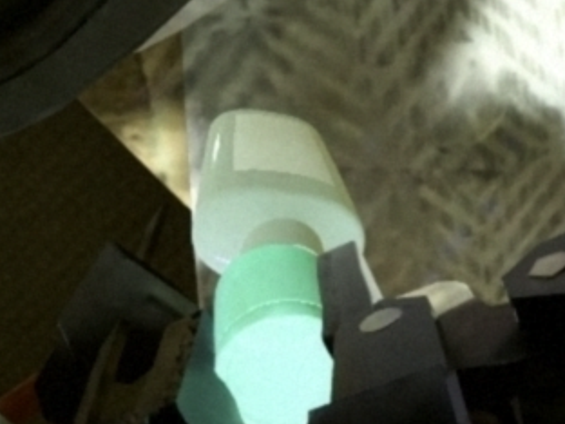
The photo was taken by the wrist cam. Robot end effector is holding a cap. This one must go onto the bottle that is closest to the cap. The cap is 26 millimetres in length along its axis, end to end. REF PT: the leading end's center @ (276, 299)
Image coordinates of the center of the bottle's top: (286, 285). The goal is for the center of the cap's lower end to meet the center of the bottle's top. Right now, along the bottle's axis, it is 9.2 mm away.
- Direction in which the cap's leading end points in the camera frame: [-0.07, -0.30, 0.95]
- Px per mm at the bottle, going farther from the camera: 4.6
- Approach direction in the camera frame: [-0.05, -0.28, 0.96]
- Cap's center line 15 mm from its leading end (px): (283, 342)
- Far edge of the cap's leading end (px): (283, 350)
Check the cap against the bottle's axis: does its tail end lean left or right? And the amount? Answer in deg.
0.8° right
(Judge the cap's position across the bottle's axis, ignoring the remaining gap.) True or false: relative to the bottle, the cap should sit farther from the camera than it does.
True
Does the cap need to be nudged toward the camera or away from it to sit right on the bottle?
Away from it
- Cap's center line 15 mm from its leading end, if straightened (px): (281, 341)
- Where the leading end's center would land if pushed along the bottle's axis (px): (274, 277)
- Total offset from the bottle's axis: 3.0 mm
